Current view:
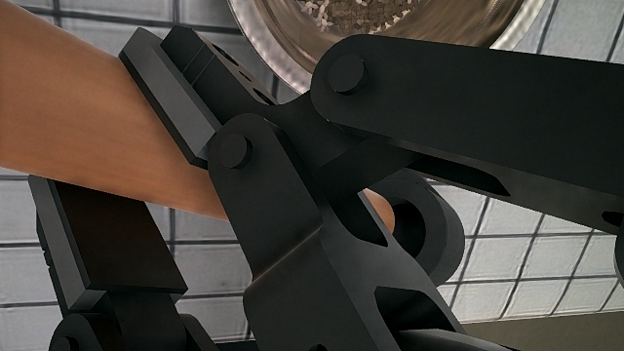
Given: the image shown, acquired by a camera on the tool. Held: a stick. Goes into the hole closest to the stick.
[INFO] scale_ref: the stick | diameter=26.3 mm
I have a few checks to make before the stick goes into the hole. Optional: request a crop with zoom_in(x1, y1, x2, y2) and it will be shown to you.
zoom_in(290, 150, 460, 320)
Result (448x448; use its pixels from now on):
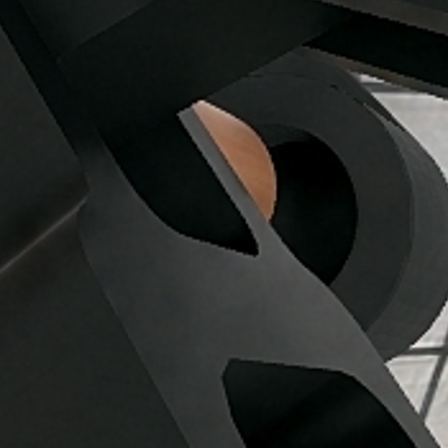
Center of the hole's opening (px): (265, 216)
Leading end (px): (203, 192)
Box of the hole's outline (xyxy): [180, 123, 357, 312]
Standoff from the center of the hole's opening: 8.1 mm
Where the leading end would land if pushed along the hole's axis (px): (223, 199)
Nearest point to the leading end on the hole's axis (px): (246, 209)
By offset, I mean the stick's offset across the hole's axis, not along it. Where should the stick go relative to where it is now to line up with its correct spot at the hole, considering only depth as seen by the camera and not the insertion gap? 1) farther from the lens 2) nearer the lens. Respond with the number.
2
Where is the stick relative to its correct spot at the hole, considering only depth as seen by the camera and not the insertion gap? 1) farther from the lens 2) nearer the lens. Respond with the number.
1
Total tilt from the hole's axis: 0°
